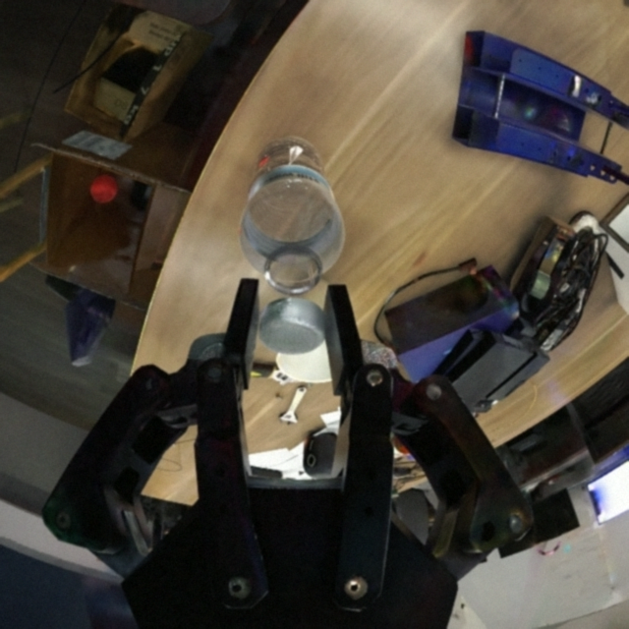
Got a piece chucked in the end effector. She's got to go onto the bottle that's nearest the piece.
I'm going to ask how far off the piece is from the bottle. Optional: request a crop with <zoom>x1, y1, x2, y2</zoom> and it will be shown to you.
<zoom>220, 220, 370, 370</zoom>
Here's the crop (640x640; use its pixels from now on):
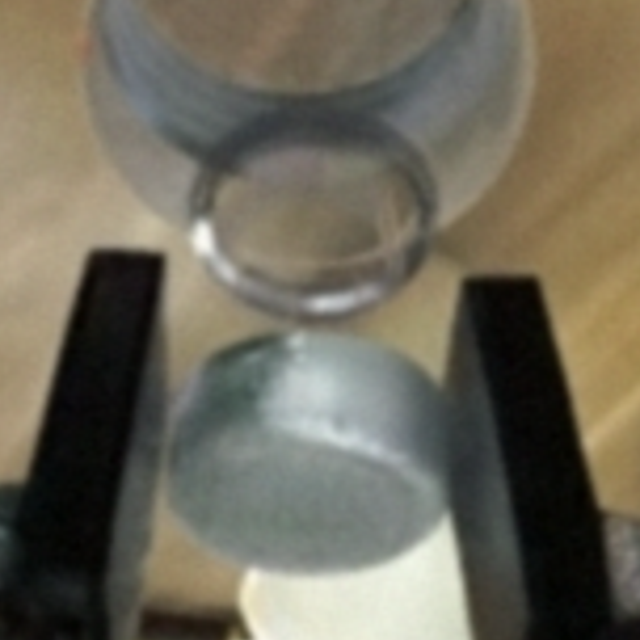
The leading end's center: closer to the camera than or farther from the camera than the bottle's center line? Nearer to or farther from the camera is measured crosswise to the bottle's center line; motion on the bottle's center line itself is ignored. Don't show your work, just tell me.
Closer
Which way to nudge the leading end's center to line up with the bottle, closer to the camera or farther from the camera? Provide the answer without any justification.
Farther
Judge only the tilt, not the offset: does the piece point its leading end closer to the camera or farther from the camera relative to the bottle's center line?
Closer
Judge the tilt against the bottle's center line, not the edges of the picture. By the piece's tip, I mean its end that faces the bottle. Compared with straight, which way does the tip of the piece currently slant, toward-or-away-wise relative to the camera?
Toward the camera
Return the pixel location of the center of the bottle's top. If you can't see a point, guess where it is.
(309, 266)
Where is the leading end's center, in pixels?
(309, 415)
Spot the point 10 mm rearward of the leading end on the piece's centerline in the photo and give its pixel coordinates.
(309, 507)
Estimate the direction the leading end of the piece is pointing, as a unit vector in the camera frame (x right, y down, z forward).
[-0.04, -0.83, 0.56]
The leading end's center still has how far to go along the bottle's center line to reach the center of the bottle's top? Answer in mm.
27.7 mm
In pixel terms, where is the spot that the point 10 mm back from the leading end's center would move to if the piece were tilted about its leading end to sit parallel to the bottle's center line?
(311, 494)
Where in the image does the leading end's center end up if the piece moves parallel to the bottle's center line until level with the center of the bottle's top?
(306, 236)
